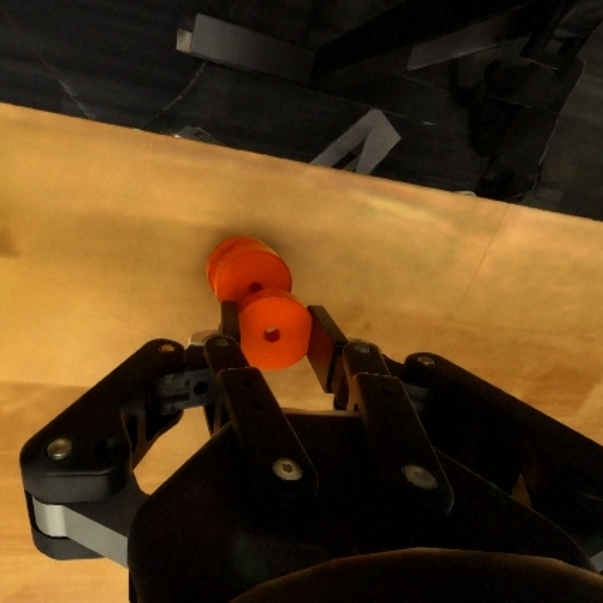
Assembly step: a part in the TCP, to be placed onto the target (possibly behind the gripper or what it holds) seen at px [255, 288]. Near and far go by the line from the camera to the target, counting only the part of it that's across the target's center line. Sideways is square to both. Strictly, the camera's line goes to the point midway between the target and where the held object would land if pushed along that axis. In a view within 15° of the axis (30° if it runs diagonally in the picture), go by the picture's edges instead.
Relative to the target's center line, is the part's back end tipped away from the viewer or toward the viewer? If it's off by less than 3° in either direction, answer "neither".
Toward
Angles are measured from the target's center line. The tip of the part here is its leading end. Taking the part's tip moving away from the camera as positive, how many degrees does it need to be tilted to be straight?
-6°
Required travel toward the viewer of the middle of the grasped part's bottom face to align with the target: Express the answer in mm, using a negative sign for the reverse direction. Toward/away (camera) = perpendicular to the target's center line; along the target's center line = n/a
14.9
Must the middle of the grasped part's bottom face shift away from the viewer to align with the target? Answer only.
No
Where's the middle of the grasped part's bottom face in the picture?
(269, 325)
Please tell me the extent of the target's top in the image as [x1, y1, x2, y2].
[216, 251, 292, 322]
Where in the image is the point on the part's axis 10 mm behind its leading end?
(272, 335)
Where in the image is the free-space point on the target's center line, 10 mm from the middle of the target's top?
(260, 297)
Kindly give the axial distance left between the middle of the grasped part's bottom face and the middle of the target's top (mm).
10.4 mm
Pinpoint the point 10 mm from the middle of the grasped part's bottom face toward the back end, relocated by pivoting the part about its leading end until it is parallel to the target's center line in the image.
(275, 335)
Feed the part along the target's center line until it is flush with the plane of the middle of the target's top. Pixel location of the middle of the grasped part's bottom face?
(263, 314)
